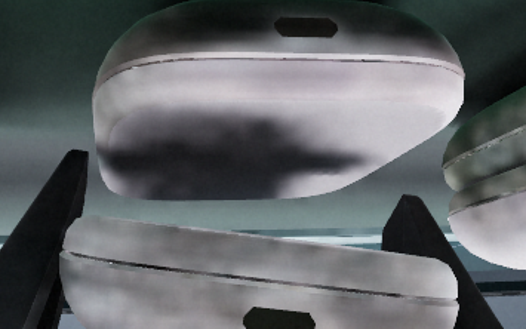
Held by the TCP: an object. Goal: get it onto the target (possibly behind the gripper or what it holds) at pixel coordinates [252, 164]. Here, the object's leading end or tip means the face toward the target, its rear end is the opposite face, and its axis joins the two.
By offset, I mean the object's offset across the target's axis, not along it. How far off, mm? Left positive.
3 mm

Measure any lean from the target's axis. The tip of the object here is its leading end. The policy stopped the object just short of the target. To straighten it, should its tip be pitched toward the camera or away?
Its tip should be pitched away from the camera.

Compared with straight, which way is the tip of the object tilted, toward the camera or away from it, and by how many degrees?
Toward the camera, 6°

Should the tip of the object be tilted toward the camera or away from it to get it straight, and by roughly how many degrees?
Away from the camera, 6°

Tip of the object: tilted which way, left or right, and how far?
9° to the right
